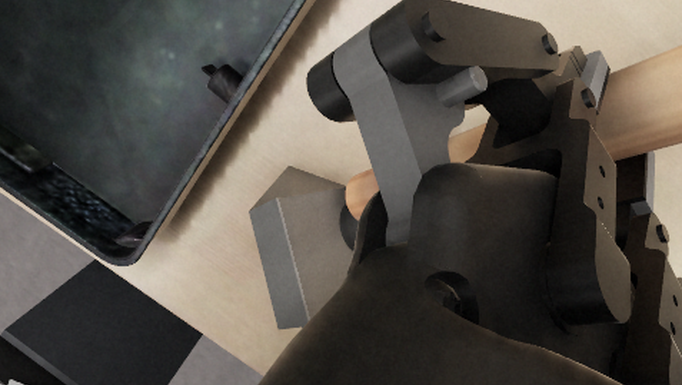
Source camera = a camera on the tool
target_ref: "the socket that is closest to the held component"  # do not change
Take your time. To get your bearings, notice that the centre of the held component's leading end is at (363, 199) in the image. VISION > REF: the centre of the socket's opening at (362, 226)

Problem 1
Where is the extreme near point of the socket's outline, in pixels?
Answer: (341, 234)

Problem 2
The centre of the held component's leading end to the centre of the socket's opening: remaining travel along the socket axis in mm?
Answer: 5.6 mm

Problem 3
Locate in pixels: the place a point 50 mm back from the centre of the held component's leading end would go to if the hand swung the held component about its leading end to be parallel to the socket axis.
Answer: (439, 170)

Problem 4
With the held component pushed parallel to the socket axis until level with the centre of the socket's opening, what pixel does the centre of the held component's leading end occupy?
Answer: (356, 202)

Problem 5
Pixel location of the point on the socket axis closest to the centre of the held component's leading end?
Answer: (369, 224)

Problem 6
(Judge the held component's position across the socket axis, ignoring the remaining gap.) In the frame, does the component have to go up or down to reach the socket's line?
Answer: It has to go down in the frame.

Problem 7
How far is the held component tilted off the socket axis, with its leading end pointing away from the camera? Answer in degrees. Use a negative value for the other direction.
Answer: 4

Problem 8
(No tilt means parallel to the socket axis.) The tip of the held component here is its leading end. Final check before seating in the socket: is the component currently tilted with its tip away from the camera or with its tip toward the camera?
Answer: It is tilted with its tip 4° away from the camera.

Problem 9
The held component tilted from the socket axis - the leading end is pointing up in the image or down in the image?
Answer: up

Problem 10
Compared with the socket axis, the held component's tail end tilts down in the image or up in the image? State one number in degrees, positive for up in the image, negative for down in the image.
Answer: -2
